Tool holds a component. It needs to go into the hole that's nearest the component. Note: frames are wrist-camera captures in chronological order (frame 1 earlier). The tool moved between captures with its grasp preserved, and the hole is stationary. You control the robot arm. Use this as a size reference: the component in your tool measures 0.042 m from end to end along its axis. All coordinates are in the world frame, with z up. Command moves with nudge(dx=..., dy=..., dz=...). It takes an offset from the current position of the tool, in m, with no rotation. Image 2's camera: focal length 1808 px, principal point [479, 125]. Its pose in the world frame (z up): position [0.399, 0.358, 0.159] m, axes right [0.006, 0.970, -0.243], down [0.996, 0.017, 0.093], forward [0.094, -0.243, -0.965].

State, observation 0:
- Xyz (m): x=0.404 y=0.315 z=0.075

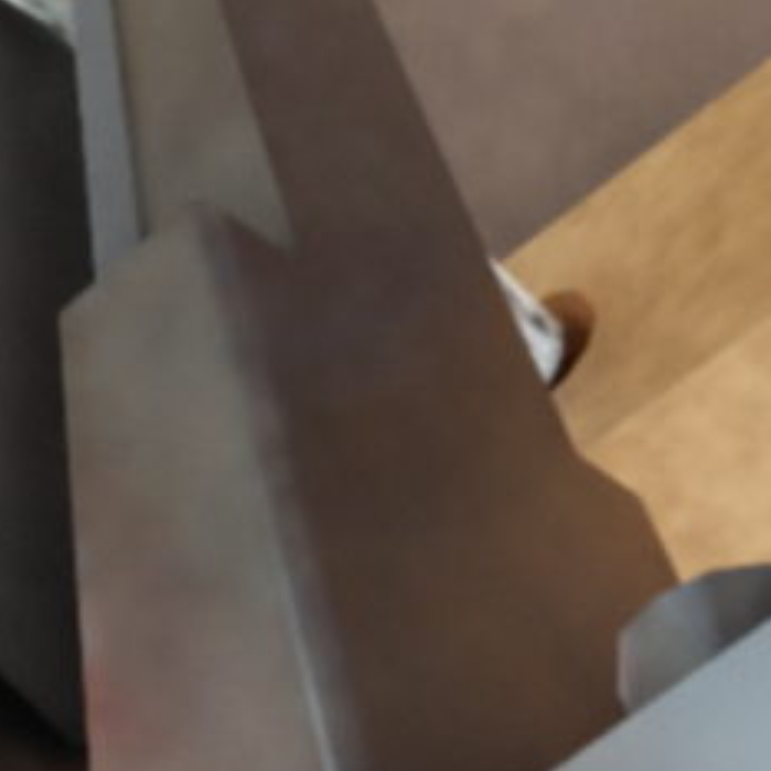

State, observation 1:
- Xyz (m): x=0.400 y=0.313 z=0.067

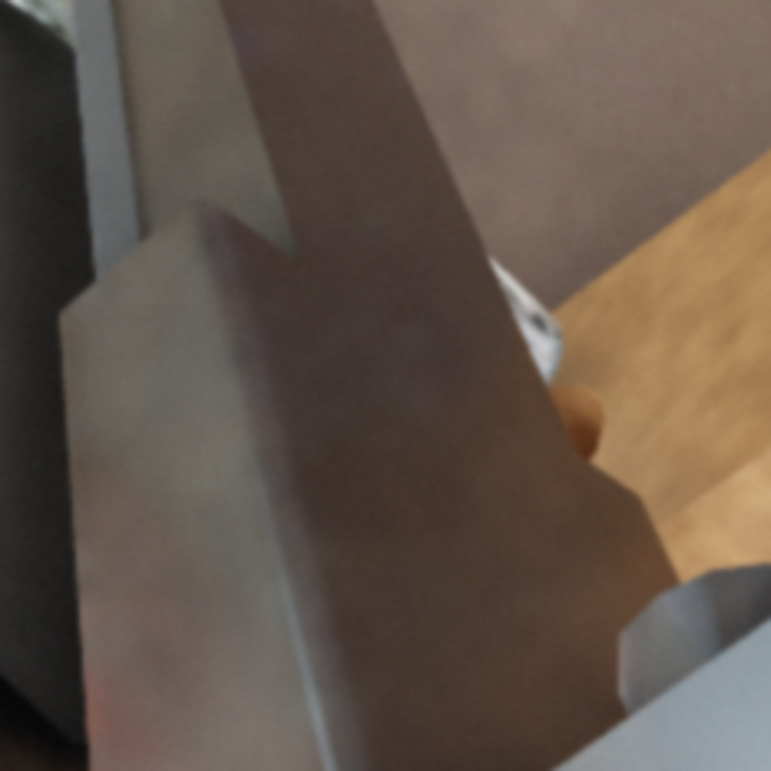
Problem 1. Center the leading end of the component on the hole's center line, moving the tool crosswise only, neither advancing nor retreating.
nudge(dx=0.002, dy=0.002, dz=0.005)
